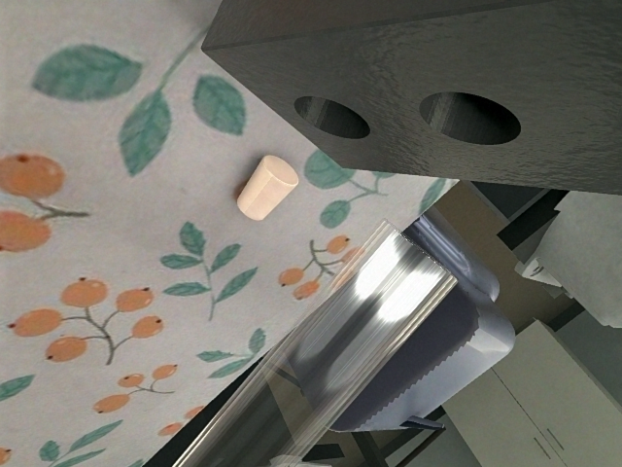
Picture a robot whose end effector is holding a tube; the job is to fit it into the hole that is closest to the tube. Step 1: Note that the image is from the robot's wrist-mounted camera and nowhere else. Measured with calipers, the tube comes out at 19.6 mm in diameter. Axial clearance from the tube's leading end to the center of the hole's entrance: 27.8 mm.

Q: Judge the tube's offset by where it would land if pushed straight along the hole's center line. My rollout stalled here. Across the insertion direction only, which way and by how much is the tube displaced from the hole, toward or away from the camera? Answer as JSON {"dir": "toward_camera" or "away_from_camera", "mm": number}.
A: {"dir": "away_from_camera", "mm": 3.0}

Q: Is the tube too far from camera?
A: Yes

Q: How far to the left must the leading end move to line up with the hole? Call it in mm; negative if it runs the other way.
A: -0.6

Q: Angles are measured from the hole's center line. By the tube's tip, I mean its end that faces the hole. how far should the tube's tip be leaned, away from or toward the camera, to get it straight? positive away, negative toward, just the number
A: +11°

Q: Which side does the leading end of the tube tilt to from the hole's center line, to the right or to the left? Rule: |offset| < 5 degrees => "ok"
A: right

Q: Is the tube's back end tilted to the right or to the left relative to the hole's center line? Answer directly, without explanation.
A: left

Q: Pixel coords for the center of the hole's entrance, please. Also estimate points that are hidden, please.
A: (468, 120)

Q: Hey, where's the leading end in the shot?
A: (420, 247)

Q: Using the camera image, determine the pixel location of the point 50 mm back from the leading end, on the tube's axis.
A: (265, 427)

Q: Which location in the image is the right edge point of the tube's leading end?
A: (459, 280)

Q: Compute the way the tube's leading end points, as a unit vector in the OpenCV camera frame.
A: [0.64, -0.77, -0.10]

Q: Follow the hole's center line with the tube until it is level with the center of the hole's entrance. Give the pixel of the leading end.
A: (463, 125)
